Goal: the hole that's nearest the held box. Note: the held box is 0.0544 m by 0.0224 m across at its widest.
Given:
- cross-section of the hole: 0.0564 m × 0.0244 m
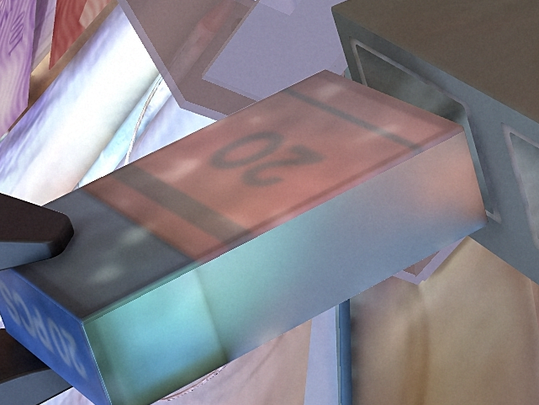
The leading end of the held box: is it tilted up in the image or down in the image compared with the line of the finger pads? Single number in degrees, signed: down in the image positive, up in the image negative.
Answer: 0
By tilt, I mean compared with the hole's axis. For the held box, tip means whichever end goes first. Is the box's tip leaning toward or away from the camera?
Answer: It's leaning away from the camera.
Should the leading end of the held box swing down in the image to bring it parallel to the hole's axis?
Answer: Yes
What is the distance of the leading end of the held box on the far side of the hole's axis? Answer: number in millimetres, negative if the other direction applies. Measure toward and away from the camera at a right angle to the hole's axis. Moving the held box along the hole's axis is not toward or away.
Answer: -4
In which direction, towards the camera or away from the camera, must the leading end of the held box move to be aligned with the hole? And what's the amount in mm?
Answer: Away, 4 mm
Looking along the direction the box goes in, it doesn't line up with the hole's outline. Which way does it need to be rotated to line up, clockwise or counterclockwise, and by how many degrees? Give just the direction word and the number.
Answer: counterclockwise 2
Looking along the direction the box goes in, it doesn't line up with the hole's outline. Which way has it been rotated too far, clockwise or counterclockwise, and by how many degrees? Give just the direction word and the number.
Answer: clockwise 2
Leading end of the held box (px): (403, 143)
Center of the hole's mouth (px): (421, 125)
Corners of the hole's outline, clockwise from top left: (354, 43), (463, 105), (494, 215), (384, 142)
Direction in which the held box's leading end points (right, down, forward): [0.83, -0.42, 0.36]
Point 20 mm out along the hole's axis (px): (336, 162)
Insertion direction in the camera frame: [0.89, -0.39, 0.24]
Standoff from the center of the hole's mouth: 6 mm
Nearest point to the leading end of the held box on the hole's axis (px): (395, 136)
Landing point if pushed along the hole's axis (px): (430, 131)
